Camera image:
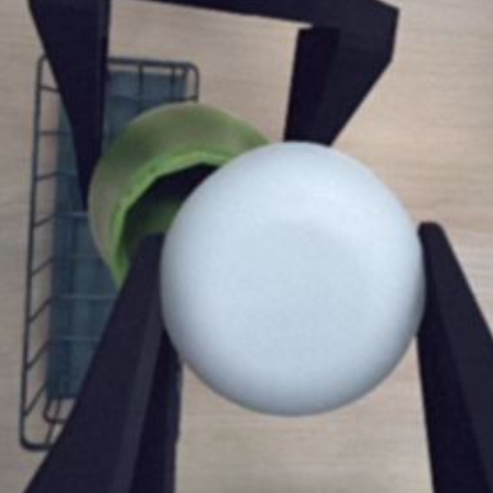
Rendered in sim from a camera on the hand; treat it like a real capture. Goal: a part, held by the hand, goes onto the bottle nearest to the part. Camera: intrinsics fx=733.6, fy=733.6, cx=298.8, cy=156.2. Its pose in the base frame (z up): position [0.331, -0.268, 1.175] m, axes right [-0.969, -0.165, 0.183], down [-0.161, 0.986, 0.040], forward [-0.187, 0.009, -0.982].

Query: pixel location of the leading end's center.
[293, 257]
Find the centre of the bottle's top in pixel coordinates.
[206, 251]
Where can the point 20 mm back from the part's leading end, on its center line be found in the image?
[293, 283]
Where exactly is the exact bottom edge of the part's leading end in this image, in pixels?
[293, 369]
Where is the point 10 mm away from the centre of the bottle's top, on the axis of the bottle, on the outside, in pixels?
[209, 260]
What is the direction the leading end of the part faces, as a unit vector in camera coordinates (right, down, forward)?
[-0.01, -0.08, 1.00]
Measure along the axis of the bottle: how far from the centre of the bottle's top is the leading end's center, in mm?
Hard to tell when looking along the axis: probably 3 to 19 mm. A look from the side would settle it.
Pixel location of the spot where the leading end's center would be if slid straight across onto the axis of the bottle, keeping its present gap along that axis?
[208, 259]
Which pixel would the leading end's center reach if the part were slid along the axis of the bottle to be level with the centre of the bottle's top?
[285, 249]
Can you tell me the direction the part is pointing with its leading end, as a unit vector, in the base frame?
[-0.17, -0.07, -0.98]
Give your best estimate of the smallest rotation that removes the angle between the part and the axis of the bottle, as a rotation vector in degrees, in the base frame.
[4, -10, 0]
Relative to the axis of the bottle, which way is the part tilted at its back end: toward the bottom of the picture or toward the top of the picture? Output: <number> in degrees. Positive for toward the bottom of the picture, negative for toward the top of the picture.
+2
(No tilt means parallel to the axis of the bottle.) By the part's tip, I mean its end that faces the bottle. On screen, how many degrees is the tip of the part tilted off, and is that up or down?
2°, up
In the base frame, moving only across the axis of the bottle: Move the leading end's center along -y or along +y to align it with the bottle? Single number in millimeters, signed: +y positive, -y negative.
+2.6
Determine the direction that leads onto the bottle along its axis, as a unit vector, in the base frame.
[0.00, 0.00, -1.00]
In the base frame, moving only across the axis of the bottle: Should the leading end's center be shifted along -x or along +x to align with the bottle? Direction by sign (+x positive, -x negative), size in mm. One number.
+15.6
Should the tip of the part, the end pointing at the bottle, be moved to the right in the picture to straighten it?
No
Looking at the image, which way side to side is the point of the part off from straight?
Right
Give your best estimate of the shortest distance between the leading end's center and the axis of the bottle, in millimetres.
15.8
